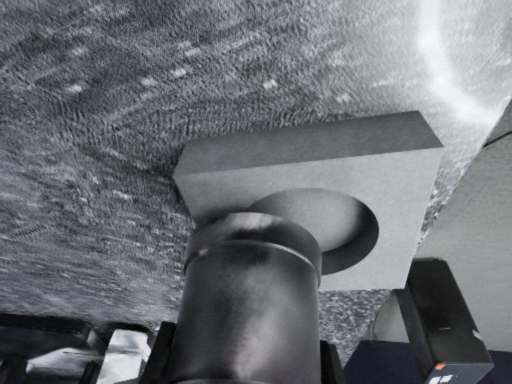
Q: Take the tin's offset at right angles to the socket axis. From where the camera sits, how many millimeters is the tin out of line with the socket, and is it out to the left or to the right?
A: 29 mm, to the left
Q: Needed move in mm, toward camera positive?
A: 6 mm
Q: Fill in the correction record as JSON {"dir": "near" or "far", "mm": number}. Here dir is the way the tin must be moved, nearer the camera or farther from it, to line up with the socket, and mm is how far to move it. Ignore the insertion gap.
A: {"dir": "near", "mm": 6}
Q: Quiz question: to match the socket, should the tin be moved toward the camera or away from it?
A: Toward it
